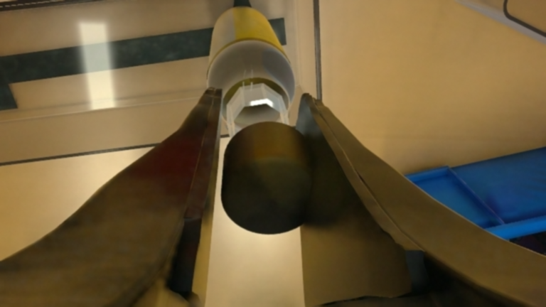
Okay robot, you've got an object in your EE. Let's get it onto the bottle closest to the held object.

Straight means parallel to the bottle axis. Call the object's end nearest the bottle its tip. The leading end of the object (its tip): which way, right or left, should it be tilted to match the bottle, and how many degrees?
Left, 3°
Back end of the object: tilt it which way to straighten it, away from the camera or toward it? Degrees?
Toward the camera, 4°
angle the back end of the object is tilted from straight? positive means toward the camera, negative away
-4°
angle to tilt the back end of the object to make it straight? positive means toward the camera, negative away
+4°
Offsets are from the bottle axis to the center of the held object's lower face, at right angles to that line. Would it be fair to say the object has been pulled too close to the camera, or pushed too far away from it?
pushed
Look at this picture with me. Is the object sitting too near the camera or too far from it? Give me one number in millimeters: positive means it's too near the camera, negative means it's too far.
-5.2 mm
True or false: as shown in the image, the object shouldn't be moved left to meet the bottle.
False
